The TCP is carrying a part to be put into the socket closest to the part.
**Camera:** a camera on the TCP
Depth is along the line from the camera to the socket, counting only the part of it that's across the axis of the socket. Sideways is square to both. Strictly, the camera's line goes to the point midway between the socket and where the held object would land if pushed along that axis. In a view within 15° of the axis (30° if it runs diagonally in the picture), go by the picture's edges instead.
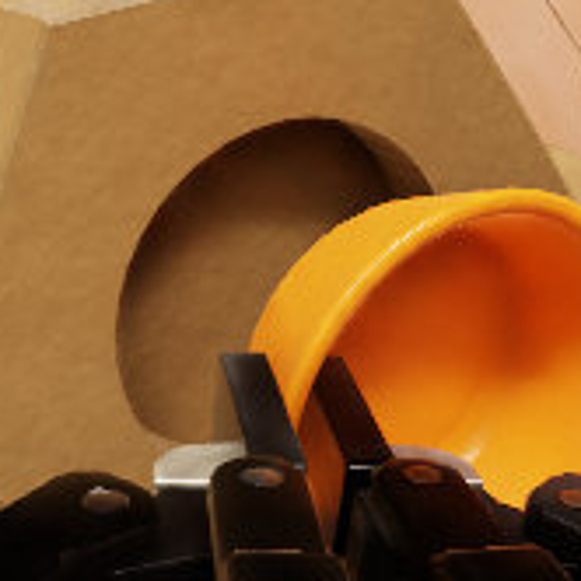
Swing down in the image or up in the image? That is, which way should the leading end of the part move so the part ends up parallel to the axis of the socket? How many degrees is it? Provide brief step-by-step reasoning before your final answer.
Leading end at (383, 359)
20 mm back along its center line: (451, 404)
If it were straight, that would be at (451, 402)
The difference has a component of 1.7 px down in the image
At about 6.01 px/mm, that's 1.7 / 6.01 = 0.3 mm
Its rear end leans asin(0.3 / 20) = 1° that way, so its leading end points up in the image
Final answer: 1° down

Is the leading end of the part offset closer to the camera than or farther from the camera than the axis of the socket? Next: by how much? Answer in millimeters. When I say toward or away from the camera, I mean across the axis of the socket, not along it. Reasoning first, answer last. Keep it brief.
Leading end at (383, 359), socket at (296, 309)
Gap along the axis ≈ 18.1 mm
Pushed straight in, it lands at (330, 325)
Its miss has a component of 37.4 px farther from the camera
Scale that way ≈ 4.09 px/mm
Offset = 37.4 / 4.09 = 9.1 mm
Final answer: 9.1 mm farther

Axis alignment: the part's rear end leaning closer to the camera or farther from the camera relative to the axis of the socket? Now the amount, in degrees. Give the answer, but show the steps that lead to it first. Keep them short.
If it were straight, the part would be seen about 43° from end-on
It's seen about 43° from end-on
Its rear end leans 43 - 43 = 0°
Final answer: 0°

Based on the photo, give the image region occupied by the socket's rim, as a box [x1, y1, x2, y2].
[116, 118, 449, 482]

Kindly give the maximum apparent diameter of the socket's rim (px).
386

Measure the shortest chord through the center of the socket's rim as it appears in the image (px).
308

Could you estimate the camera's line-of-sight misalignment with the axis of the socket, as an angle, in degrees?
37

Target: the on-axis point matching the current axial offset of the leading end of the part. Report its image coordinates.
(348, 343)
